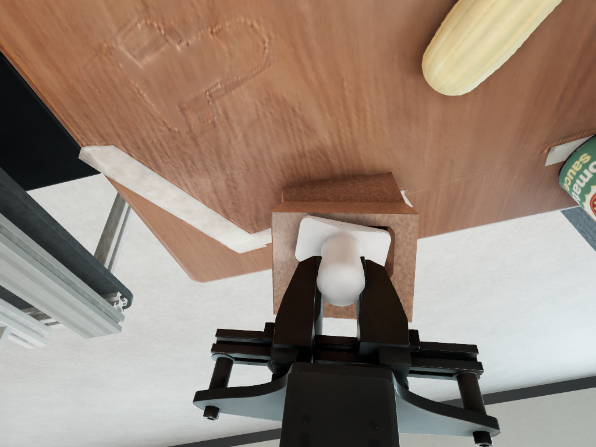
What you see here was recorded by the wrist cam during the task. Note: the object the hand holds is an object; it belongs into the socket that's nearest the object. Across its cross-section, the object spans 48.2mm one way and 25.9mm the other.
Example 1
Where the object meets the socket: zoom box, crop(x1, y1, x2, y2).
crop(260, 130, 440, 310)
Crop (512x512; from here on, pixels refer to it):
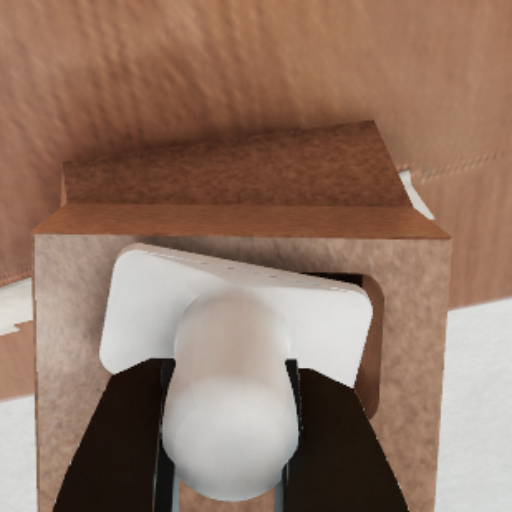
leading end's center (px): (232, 325)
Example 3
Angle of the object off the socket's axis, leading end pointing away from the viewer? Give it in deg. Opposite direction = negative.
-5
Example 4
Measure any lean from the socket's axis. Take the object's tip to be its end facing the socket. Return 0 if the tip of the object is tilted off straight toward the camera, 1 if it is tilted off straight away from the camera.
0
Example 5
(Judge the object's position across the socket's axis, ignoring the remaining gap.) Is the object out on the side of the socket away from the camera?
No
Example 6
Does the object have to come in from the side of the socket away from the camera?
No
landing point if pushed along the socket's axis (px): (232, 322)
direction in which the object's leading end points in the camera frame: [0.13, -0.28, 0.95]
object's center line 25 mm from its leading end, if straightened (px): (231, 363)
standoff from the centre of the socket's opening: 2 mm
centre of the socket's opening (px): (241, 347)
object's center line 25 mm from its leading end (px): (231, 376)
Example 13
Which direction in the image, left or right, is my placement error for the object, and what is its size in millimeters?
Left, 2 mm
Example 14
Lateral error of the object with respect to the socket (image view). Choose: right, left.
Left
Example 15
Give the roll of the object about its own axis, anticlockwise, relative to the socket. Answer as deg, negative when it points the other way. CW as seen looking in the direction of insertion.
-10
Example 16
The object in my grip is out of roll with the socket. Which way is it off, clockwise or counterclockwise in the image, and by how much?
Clockwise, by 10°.
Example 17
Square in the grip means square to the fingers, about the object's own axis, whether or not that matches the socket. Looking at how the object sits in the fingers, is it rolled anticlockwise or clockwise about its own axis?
clockwise
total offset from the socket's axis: 5 mm
